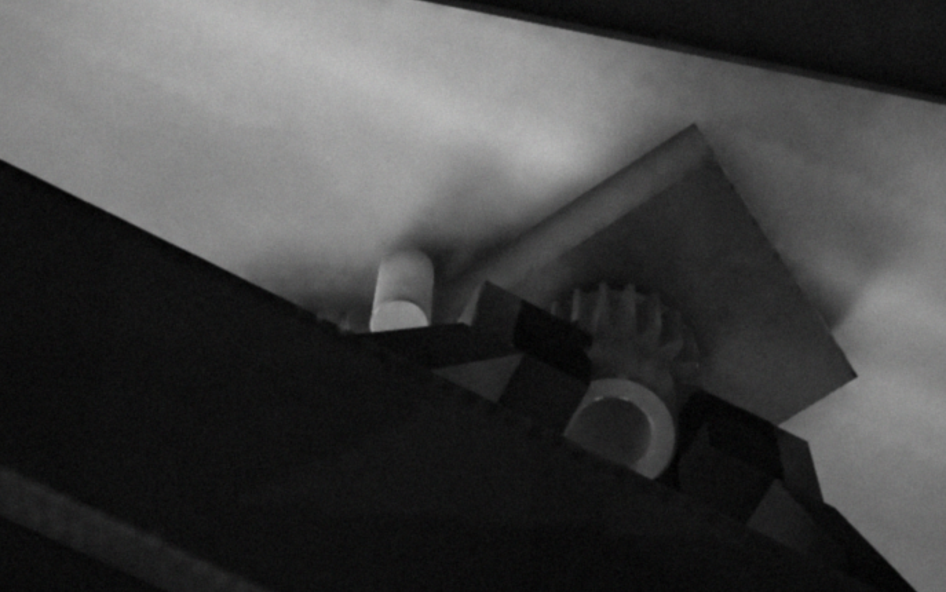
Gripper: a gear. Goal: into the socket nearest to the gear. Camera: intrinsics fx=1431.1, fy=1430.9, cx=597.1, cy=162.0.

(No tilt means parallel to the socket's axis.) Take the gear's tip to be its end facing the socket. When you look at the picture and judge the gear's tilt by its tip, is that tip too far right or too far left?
The tip is too far right.

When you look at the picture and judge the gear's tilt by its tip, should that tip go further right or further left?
The tip should go further left.

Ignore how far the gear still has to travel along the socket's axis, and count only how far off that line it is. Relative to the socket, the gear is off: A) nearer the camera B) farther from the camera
A

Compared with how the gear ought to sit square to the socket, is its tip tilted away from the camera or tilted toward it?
Away from the camera

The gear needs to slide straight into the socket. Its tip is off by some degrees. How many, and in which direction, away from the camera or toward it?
2 degrees, away from the camera.
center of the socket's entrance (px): x=610, y=374
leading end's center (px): x=612, y=363
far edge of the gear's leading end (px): x=628, y=441
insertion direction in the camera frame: [-0.08, -0.29, 0.95]
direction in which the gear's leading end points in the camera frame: [0.01, -0.28, 0.96]
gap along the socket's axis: 2.8 mm
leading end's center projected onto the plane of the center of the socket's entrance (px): x=610, y=354
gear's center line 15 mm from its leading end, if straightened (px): x=623, y=416
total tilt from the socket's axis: 6°
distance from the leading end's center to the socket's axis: 2.9 mm
